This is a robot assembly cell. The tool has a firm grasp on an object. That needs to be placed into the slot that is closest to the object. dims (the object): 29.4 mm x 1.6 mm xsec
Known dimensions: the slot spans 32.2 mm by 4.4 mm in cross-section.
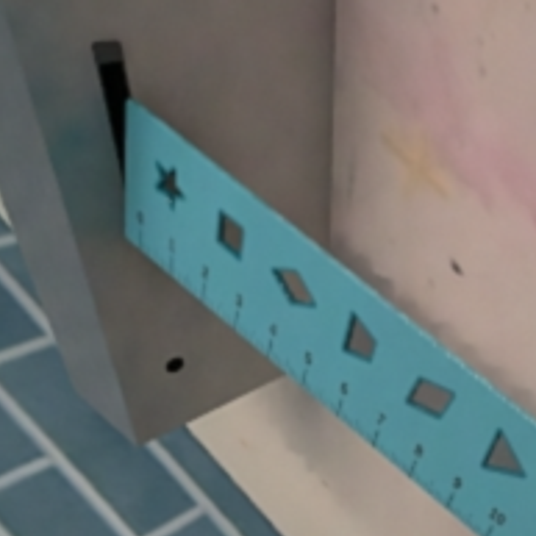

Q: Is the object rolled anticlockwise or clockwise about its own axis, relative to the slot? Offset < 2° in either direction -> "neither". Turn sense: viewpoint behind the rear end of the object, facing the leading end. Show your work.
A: Across its leading end, its midline runs from (128, 236) to (129, 97)
Matched to the slot, that would run from (141, 234) to (113, 98)
So it's rolled about 12° clockwise
Answer: Clockwise
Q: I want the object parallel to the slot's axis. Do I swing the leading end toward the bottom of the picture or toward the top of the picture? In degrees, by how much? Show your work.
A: Leading end at (129, 171)
50 mm back along its center line: (300, 312)
If it were straight, that would be at (299, 308)
The difference has a component of 3.5 px toward the bottom of the picture
At about 5.18 px/mm, that's 3.5 / 5.18 = 0.7 mm
Its rear end leans asin(0.7 / 50) = 1° that way, so its leading end points toward the top of the picture
Answer: Down, 1°
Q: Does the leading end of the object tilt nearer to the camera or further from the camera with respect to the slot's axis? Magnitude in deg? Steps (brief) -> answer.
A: If it were straight, the object would be seen about 40° from end-on
It's seen about 41° from end-on
Its rear end leans 41 - 40 = 1° further from the camera, so its leading end points nearer to the camera
Answer: Nearer, 1°
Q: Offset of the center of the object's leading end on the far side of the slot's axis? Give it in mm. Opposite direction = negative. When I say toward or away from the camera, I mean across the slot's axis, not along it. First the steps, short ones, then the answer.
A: Leading end at (129, 171), slot at (128, 147)
Gap along the axis ≈ 1.5 mm
Pushed straight in, it lands at (124, 168)
Its miss has a component of 9.7 px further from the camera
Scale that way ≈ 4.96 px/mm
Offset = 9.7 / 4.96 = 2.0 mm
Answer: 2.0
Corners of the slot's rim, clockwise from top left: (98, 63), (122, 61), (153, 216), (134, 221)
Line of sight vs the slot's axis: 39°
